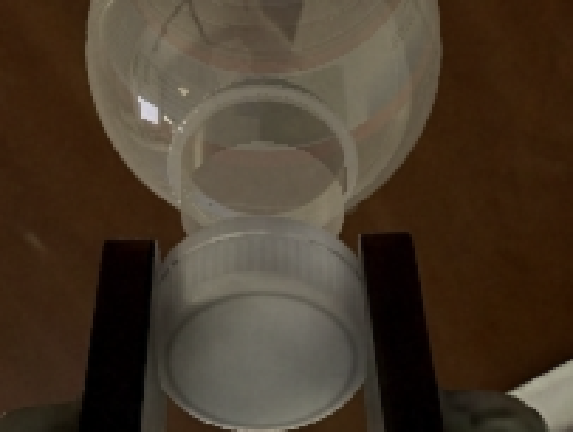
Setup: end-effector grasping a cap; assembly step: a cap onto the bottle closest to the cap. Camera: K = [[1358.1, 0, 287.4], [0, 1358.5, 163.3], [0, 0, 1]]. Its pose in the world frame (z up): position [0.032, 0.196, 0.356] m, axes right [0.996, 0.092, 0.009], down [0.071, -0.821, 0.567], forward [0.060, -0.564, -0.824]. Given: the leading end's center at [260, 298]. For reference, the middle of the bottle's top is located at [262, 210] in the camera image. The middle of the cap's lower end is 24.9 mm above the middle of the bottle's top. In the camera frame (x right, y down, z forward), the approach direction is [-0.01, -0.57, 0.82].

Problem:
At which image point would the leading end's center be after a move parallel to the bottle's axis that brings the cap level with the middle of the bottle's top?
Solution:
[262, 188]
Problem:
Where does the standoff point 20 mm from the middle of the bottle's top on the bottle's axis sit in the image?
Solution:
[261, 297]
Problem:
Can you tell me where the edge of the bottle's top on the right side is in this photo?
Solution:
[346, 211]
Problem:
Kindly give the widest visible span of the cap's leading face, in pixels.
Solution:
218
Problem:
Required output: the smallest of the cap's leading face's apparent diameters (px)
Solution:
160
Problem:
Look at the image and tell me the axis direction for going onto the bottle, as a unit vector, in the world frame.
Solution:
[0.00, 0.00, -1.00]
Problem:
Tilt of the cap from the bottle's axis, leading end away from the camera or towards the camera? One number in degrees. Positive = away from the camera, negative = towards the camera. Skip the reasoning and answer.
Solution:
-3
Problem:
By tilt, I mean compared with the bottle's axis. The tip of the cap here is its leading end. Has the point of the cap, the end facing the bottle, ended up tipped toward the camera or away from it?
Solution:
Toward the camera
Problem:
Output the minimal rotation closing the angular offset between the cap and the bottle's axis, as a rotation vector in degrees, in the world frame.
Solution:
[-3, -1, 0]
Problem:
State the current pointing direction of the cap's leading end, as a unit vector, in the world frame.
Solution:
[-0.02, 0.05, -1.00]
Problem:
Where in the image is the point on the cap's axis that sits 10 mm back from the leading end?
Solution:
[261, 352]
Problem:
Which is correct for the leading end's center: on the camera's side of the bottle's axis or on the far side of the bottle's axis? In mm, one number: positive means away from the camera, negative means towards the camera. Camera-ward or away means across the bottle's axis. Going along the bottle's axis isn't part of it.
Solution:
-4.0
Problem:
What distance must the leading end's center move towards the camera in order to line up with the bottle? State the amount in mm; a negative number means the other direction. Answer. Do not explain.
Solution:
-4.0
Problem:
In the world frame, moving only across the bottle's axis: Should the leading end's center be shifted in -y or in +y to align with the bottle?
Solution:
-y
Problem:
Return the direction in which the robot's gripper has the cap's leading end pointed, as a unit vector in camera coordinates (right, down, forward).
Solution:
[-0.02, -0.60, 0.80]
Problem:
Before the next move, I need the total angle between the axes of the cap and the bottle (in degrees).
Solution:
3
